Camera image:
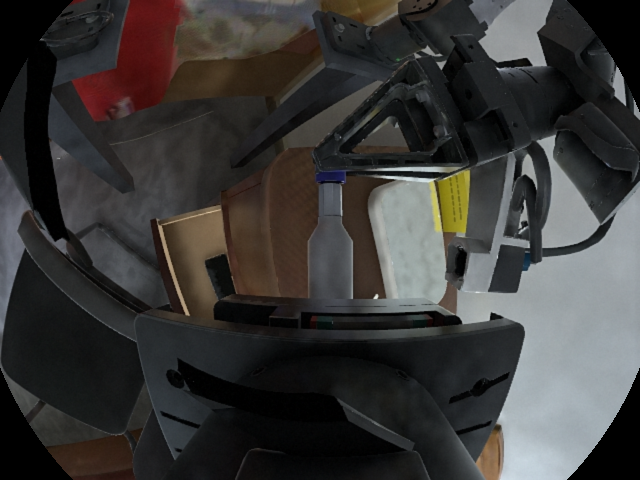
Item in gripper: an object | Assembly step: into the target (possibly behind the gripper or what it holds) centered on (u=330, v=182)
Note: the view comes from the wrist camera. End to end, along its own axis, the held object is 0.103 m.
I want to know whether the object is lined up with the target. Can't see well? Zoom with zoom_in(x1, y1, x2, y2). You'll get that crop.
zoom_in(280, 170, 390, 280)
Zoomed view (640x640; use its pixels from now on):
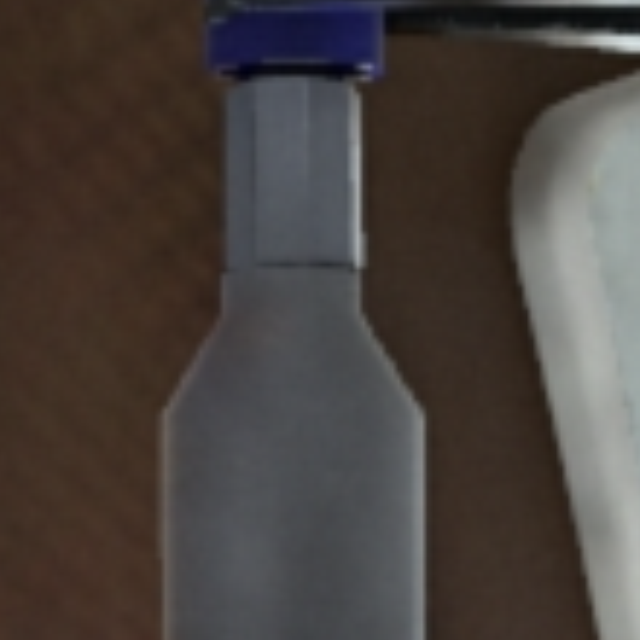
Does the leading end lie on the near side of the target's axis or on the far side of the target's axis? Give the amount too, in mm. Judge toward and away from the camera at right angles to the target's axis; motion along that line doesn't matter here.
Unclear from this view: probably between 3 mm to the near side and 16 mm to the far side. I'd look again from closer, or from another side.
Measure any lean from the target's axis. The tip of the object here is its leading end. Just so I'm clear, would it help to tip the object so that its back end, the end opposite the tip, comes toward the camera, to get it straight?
No
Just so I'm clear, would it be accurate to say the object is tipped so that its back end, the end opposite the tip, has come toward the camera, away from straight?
Yes
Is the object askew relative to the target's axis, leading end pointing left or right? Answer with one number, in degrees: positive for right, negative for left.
-1
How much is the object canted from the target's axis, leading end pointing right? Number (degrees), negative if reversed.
-1
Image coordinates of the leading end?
(292,93)
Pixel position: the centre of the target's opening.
(294,72)
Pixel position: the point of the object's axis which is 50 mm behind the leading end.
(297,589)
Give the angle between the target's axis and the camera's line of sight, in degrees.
83 deg
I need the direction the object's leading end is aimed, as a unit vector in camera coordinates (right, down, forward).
[-0.01, -1.00, 0.03]
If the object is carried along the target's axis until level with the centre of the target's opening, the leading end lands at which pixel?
(292,74)
